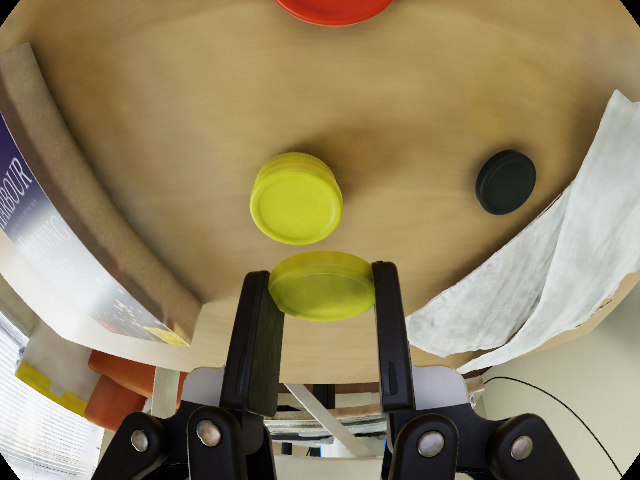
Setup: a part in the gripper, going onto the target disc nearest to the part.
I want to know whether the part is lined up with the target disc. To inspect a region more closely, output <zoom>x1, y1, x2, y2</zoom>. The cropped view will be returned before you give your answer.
<zoom>210, 110, 440, 340</zoom>
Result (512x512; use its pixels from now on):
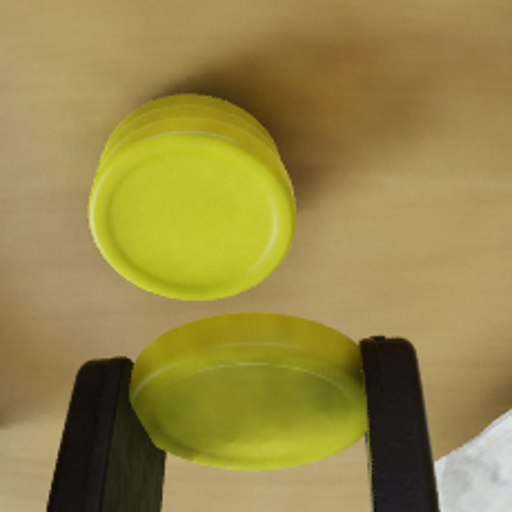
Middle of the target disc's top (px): [190, 226]
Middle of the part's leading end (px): [253, 384]
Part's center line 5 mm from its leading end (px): [253, 418]
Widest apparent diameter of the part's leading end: 243 px
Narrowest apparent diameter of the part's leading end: 130 px
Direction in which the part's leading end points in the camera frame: [0.01, -0.75, 0.66]
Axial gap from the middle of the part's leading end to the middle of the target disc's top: 23.3 mm
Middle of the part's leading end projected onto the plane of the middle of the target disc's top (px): [252, 268]

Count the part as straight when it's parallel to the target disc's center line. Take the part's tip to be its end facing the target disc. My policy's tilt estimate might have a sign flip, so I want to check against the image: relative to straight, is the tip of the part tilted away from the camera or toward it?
The tip is tilted toward the camera.

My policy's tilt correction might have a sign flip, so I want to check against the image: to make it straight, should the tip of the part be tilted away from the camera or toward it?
The tip should be tilted away from the camera.

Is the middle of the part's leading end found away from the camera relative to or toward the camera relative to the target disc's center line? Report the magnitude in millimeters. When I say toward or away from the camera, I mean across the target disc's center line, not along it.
7.7 mm away

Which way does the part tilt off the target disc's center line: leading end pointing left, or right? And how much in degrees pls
0°

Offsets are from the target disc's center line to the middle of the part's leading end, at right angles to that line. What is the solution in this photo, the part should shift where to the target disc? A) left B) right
A

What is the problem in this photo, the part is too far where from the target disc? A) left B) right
B
